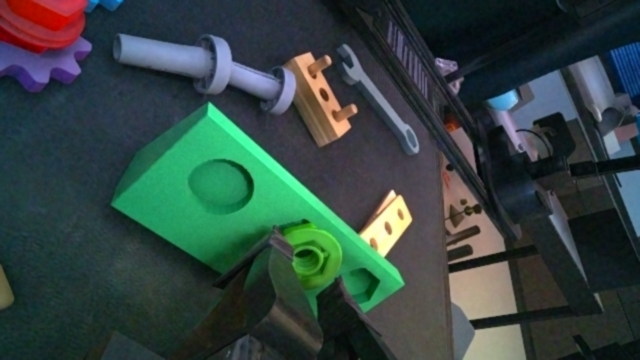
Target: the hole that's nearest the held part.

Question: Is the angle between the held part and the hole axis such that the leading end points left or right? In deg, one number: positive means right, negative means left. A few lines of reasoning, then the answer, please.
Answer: Leading end at (302, 246)
10 mm back along its center line: (304, 258)
If it were straight, that would be at (305, 260)
The difference has a component of 0.1 px left
At about 2.15 px/mm, that's 0.1 / 2.15 = 0.0 mm
Its back end leans asin(0.0 / 10) = 0° that way
So: 0
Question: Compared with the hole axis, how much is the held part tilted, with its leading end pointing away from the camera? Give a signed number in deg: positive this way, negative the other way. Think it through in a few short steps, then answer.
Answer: Leading end at (302, 246)
10 mm back along its center line: (304, 258)
If it were straight, that would be at (305, 260)
The difference has a component of 2.1 px toward the camera
At about 1.57 px/mm, that's 2.1 / 1.57 = 1.3 mm
Its back end leans asin(1.3 / 10) = 7° that way, so its leading end points away from the camera
So: 7
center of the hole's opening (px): (294, 244)
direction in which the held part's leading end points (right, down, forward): [-0.17, -0.40, 0.90]
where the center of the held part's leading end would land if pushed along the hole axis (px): (301, 243)
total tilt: 8 degrees
